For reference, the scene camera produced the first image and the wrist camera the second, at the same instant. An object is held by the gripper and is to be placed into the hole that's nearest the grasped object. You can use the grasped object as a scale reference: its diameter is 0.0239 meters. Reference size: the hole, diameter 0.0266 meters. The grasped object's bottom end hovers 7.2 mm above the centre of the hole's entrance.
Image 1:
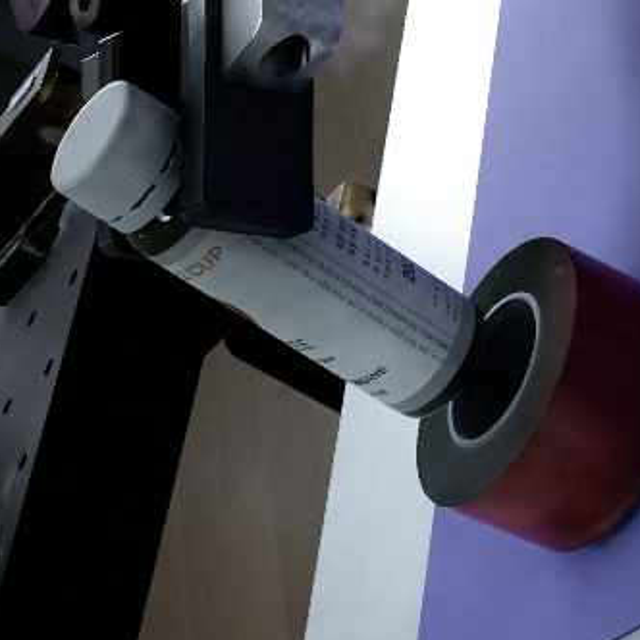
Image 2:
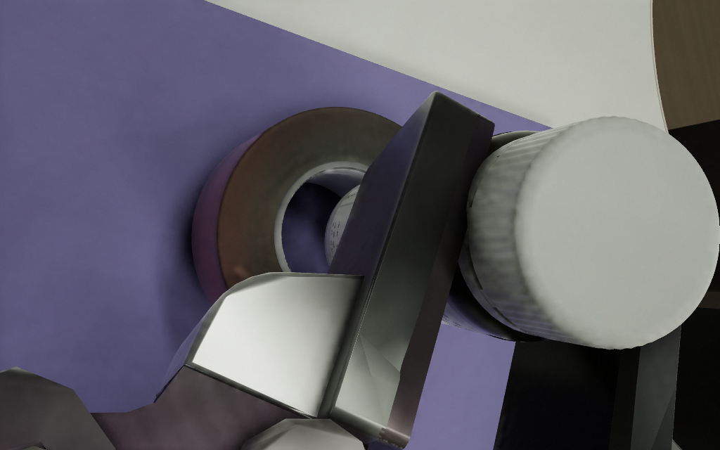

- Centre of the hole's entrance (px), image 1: (493, 369)
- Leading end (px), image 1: (445, 363)
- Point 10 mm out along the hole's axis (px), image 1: (445, 348)
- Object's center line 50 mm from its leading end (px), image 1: (225, 221)
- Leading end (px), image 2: (383, 242)
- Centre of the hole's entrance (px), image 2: (347, 235)
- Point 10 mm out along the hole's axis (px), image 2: (368, 233)
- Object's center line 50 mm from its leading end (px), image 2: (492, 237)
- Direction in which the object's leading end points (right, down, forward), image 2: [-0.24, 0.03, 0.97]
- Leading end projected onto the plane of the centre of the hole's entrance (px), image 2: (368, 243)
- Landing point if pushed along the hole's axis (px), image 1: (479, 377)
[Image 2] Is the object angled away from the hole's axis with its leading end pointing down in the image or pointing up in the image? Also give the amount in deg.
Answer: Up, 0.3 degrees
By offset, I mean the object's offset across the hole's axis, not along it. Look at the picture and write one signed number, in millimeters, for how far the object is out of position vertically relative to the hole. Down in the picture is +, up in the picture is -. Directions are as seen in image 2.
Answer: +2 mm
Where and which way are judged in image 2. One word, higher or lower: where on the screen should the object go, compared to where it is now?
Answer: higher
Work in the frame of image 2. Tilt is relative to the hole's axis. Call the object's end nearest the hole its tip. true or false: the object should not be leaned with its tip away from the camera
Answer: true
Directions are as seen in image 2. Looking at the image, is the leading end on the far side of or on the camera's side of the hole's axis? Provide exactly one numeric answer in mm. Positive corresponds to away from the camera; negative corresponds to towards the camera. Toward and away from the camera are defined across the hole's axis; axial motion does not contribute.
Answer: 4
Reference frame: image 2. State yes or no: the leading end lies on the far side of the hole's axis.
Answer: Yes
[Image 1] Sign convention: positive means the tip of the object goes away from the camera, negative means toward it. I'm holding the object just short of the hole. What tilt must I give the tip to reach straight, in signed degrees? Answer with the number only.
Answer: -5.9
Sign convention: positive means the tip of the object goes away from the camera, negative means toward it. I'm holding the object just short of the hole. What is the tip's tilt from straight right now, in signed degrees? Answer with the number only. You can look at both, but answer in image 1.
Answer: 5.9
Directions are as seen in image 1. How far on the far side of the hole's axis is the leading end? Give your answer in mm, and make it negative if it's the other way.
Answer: 4
